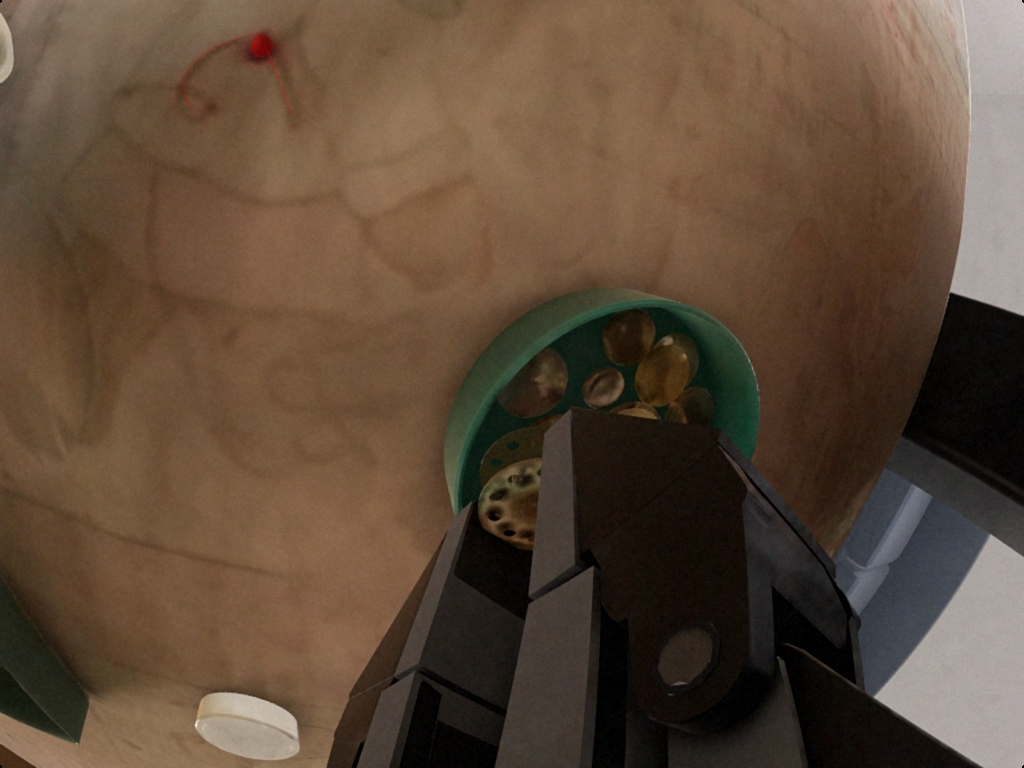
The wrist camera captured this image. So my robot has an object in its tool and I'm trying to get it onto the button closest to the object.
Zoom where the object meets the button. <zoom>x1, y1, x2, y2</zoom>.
<zoom>380, 300, 680, 600</zoom>
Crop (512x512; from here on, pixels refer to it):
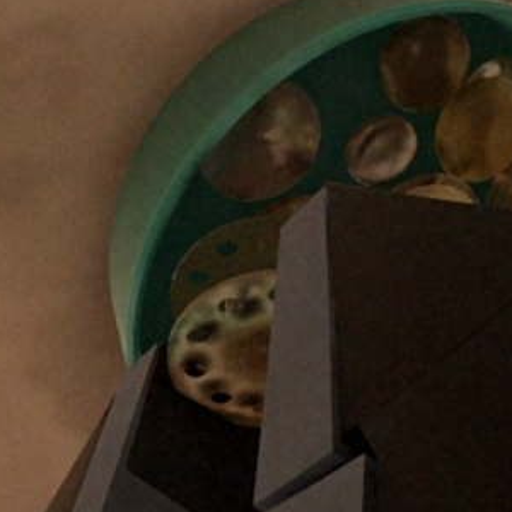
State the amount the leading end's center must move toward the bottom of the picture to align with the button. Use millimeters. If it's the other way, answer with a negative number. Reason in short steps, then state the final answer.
Leading end at (262, 293), button at (262, 143)
Gap along the axis ≈ 21.7 mm
Pushed straight on, it lands at (208, 212)
Its miss has a component of 62.6 px toward the bottom of the picture
Scale that way ≈ 6.85 px/mm
Offset = 62.6 / 6.85 = 9.1 mm
Answer: -9.1
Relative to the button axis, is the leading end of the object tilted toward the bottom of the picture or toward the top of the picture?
up
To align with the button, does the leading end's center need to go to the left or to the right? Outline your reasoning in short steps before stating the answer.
Leading end at (262, 293), button at (262, 143)
Gap along the axis ≈ 21.7 mm
Pushed straight on, it lands at (208, 212)
Its miss has a component of 53.2 px to the left
Scale that way ≈ 7.15 px/mm
Offset = 53.2 / 7.15 = 7.4 mm
Answer: right
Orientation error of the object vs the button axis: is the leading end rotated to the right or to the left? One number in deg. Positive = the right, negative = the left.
15
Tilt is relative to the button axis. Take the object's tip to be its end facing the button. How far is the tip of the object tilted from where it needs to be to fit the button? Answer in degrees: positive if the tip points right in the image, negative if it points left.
+15°
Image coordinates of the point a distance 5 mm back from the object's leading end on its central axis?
(266, 321)
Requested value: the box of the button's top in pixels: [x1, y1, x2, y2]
[197, 78, 323, 203]
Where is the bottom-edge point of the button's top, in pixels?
(260, 204)
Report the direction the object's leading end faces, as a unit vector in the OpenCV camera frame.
[-0.03, -0.44, 0.90]
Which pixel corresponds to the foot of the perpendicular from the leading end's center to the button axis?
(329, 210)
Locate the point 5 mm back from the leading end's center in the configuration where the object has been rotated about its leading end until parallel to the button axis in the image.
(278, 317)
